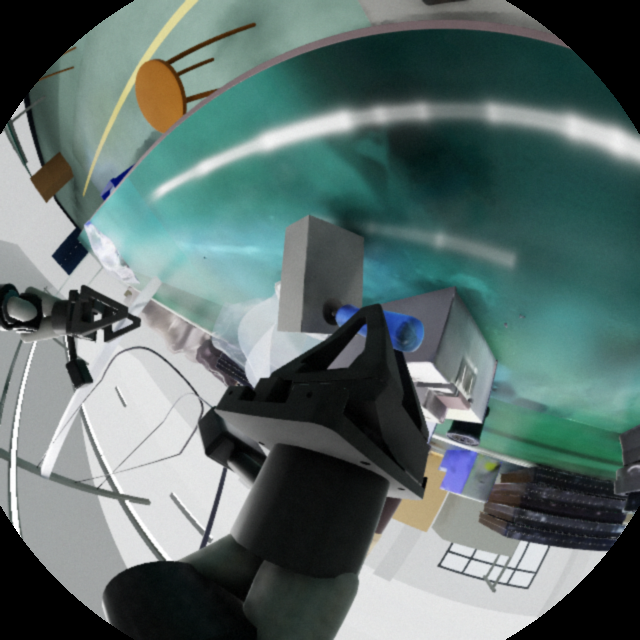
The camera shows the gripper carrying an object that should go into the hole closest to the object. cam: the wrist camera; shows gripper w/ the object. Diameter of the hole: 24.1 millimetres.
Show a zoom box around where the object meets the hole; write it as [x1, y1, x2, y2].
[290, 260, 390, 360]
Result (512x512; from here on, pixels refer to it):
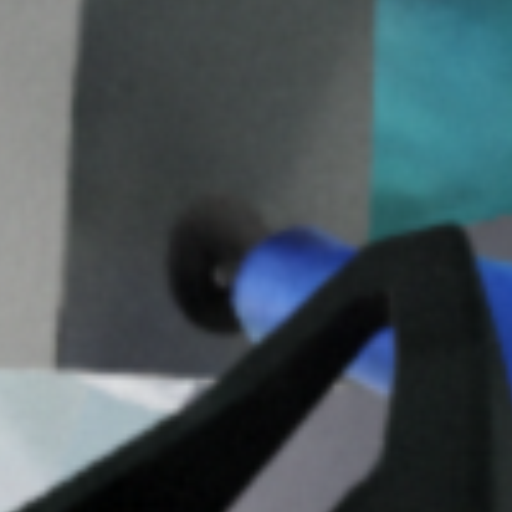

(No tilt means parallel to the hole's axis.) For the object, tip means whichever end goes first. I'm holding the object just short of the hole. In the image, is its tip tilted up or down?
Up

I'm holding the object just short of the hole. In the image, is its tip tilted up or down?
Up

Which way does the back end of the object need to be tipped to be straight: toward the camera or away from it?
The back end needs to be tipped away from the camera.

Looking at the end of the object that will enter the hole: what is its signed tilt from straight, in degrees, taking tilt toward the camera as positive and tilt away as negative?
-10°

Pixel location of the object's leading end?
(223, 273)

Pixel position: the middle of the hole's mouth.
(222, 262)

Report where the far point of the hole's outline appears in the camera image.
(275, 260)

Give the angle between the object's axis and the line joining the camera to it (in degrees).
34

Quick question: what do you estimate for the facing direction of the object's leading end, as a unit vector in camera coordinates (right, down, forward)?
[-0.49, -0.17, 0.86]

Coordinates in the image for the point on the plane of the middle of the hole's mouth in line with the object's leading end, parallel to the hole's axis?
(213, 273)
